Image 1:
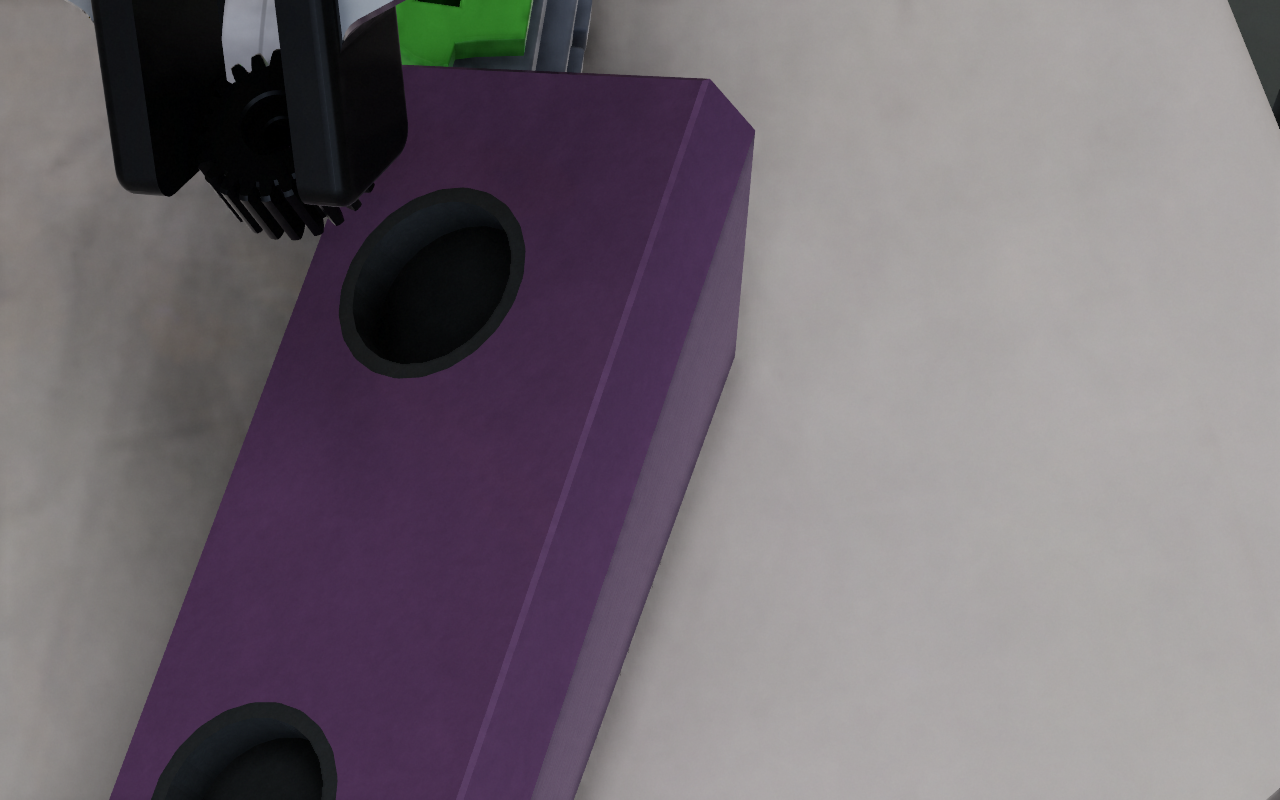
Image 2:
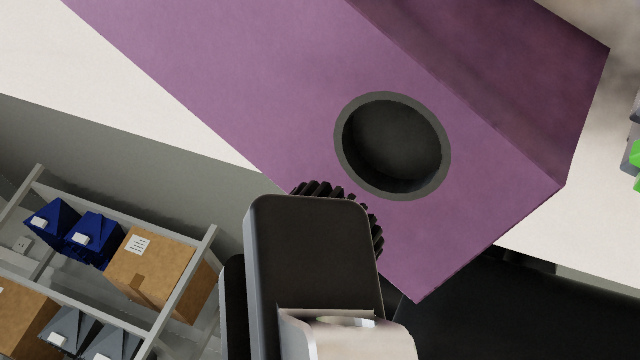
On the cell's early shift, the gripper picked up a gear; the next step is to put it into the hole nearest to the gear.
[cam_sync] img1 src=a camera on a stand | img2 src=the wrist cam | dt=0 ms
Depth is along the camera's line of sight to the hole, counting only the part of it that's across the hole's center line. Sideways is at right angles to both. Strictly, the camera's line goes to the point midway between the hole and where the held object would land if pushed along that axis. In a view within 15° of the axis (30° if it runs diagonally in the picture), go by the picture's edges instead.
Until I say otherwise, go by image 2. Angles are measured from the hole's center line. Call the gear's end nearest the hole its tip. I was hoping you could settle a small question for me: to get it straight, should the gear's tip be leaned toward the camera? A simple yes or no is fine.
No
